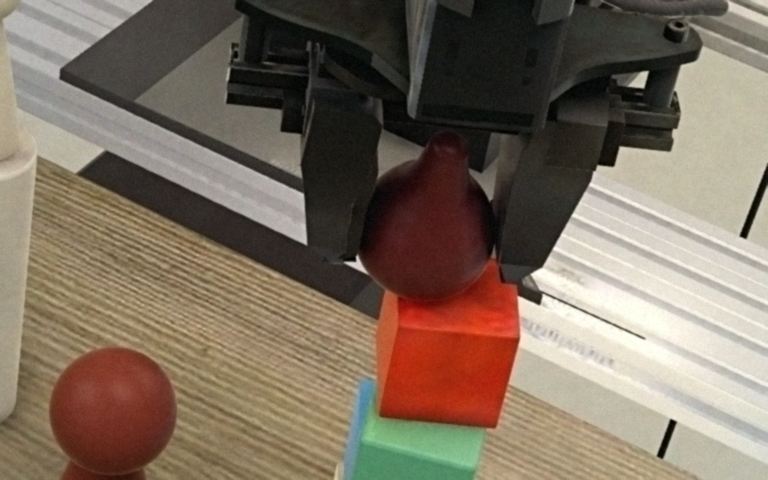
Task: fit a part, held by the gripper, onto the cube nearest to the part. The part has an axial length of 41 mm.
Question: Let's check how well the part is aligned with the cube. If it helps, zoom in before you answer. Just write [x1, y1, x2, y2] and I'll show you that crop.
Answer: [200, 0, 630, 430]
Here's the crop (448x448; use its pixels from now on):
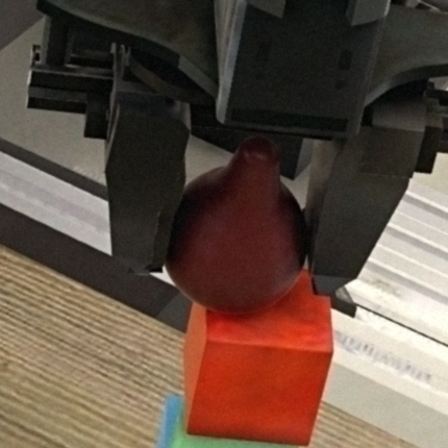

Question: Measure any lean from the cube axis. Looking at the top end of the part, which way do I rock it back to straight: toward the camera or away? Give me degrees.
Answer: Away from the camera, 11.4°

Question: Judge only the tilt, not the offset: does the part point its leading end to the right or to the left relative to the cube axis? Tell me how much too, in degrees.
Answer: Left, 2.3°

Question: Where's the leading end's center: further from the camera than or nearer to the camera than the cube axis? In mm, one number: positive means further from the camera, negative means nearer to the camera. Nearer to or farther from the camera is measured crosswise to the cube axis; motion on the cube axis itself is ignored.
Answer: 3.7

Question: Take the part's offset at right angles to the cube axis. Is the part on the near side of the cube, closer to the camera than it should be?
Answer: No

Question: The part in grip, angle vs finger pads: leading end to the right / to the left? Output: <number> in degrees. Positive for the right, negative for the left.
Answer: -0.9

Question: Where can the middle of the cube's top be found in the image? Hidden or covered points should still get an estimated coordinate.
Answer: [267, 302]

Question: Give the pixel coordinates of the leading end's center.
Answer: [227, 266]

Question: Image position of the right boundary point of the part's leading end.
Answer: [290, 282]

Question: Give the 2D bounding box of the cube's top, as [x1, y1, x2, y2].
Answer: [202, 252, 335, 353]

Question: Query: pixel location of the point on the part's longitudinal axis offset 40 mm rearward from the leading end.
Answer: [260, 148]

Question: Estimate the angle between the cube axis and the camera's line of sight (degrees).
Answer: 51.8°

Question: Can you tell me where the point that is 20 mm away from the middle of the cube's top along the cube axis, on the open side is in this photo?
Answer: [284, 232]

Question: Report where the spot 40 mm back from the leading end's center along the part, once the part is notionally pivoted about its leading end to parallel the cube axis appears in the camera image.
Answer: [258, 123]

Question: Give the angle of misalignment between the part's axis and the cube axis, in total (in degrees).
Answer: 11.6°
